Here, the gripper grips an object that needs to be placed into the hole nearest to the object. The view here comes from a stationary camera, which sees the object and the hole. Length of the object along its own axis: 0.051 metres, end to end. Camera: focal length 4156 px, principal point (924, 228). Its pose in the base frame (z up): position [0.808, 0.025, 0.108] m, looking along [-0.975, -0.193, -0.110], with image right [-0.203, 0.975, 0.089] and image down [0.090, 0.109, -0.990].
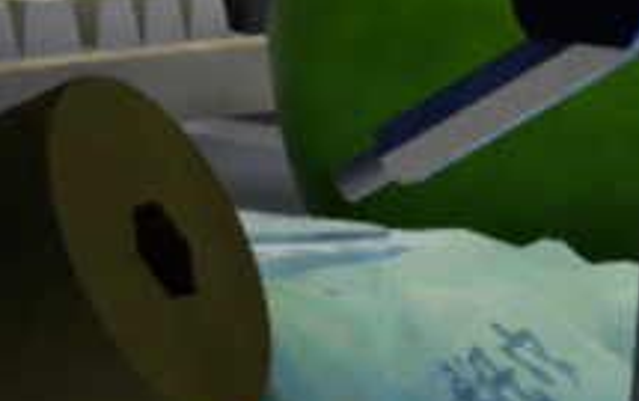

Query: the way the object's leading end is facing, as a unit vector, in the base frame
[-0.14, -0.82, -0.55]
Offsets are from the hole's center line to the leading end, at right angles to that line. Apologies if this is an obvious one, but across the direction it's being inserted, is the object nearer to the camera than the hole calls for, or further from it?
further
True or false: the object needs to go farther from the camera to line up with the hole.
False
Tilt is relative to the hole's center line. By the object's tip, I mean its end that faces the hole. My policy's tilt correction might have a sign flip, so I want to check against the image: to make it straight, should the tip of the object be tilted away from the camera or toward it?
The tip should be tilted toward the camera.
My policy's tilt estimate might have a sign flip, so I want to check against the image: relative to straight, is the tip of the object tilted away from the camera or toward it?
The tip is tilted away from the camera.
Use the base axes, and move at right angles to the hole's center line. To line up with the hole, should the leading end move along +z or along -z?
+z
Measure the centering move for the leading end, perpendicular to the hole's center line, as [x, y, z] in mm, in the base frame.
[3.0, -0.7, 0.8]
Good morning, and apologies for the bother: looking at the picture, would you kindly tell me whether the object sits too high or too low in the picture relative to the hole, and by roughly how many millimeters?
Too low, by 1.3 mm
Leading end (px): (344, 185)
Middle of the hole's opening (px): (163, 249)
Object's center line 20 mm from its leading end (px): (553, 64)
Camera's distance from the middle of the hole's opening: 32.0 cm
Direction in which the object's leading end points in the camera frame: [-0.82, 0.45, 0.36]
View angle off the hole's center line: 64°
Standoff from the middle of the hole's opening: 14.3 mm
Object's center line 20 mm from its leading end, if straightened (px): (570, 83)
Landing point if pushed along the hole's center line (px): (186, 257)
